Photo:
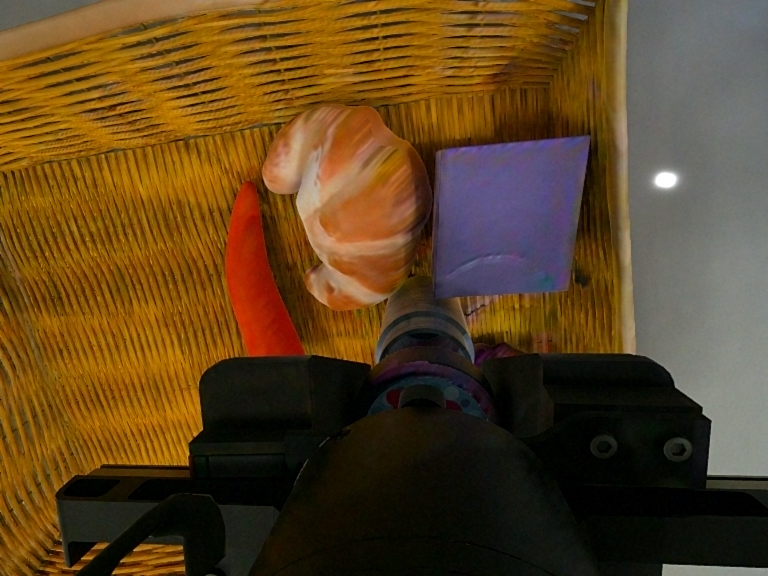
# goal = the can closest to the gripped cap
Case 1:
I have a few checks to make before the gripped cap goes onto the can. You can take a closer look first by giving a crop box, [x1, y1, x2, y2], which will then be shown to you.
[290, 240, 530, 480]
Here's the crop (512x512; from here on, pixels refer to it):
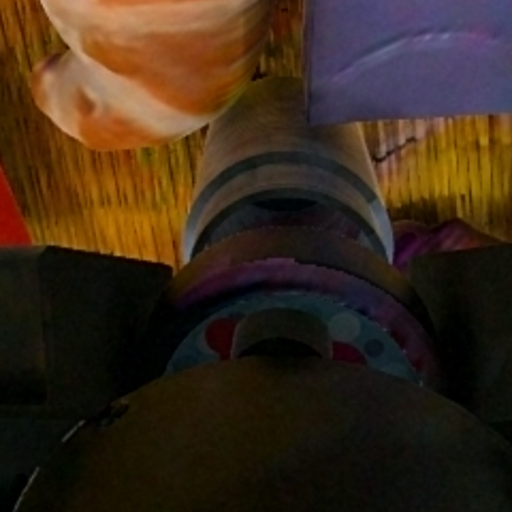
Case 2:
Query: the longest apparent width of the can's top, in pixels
204 px
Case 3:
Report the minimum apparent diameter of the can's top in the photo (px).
182 px
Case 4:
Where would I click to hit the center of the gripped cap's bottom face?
x=289, y=366
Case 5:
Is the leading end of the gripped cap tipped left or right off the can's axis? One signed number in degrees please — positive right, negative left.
1
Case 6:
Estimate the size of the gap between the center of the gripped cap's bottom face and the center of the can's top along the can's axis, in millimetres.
28.5 mm
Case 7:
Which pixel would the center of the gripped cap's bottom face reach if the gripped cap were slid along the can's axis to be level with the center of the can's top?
x=286, y=283
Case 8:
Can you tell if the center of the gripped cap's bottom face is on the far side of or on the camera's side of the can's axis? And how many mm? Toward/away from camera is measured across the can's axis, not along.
far side, 0.5 mm
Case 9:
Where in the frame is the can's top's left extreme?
x=186, y=283
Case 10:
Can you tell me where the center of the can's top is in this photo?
x=288, y=281
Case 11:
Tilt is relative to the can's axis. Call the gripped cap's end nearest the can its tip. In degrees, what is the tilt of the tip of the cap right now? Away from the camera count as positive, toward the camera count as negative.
+6°
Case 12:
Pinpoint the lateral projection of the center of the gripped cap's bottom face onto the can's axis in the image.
x=291, y=363
